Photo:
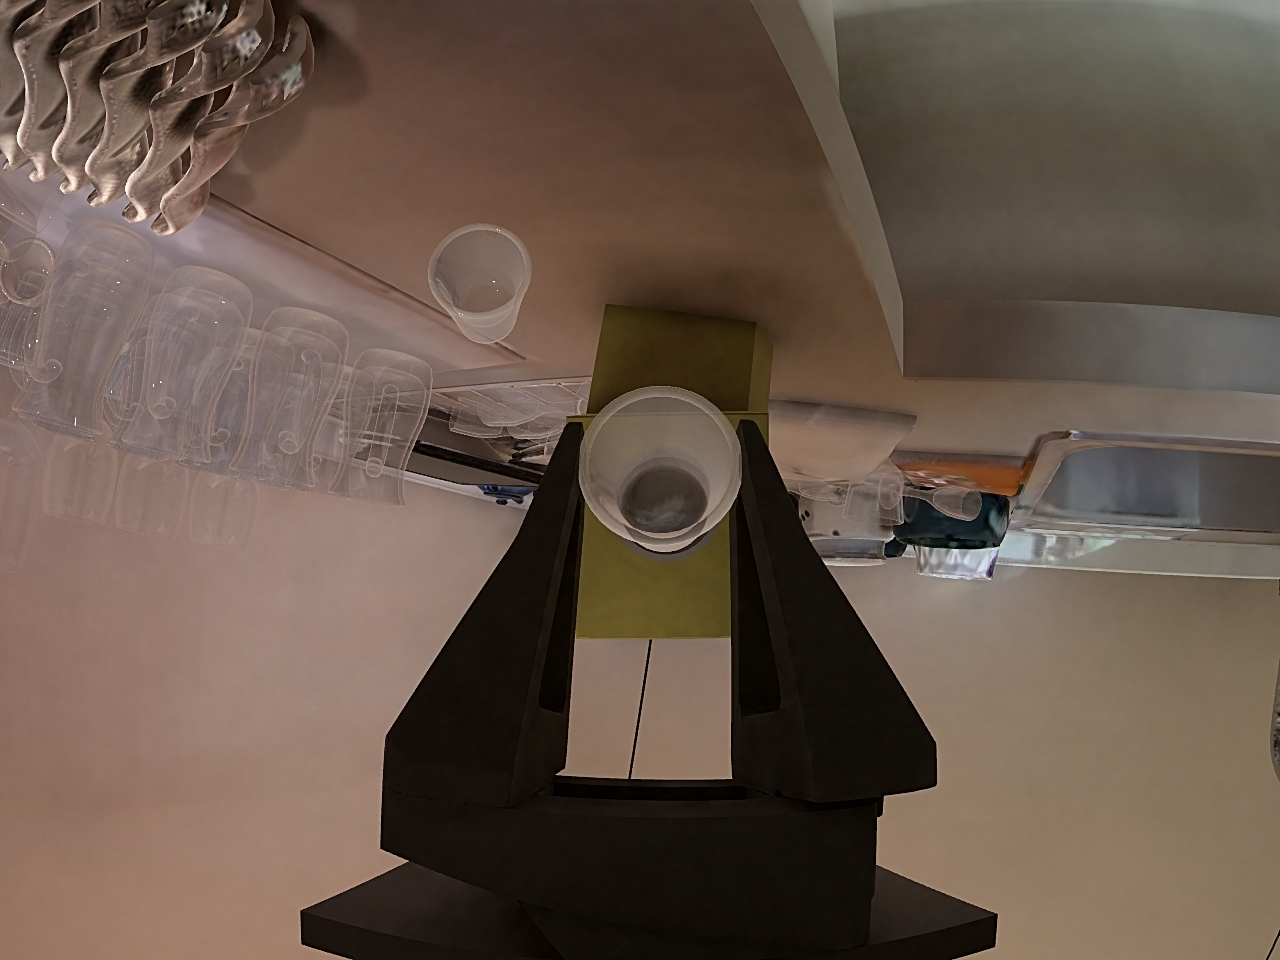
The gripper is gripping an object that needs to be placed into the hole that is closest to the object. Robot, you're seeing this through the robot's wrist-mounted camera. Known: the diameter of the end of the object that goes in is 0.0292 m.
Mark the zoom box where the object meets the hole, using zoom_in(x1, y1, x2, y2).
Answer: zoom_in(540, 470, 830, 760)
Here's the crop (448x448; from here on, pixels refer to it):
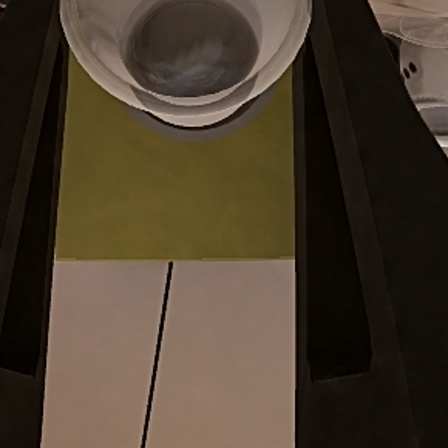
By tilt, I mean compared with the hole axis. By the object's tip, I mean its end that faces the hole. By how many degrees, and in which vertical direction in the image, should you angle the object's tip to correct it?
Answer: 22° up
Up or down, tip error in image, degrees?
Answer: Down 22°
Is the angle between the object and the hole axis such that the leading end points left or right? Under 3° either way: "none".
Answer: none
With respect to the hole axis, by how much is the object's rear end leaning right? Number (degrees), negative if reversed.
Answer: -1
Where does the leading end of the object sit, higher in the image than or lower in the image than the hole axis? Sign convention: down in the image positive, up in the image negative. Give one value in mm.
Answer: -1
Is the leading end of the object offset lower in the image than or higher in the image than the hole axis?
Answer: higher
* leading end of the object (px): (192, 62)
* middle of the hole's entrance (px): (194, 56)
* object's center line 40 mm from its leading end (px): (187, 7)
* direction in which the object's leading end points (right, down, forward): [0.06, 0.24, 0.97]
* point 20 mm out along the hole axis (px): (195, 76)
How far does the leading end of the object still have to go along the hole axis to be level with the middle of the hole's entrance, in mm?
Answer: Hard to tell from nearly end-on: about 0 to 19 mm. A look from the side would settle it.
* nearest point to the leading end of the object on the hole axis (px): (194, 65)
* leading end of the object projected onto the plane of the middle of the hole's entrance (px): (192, 53)
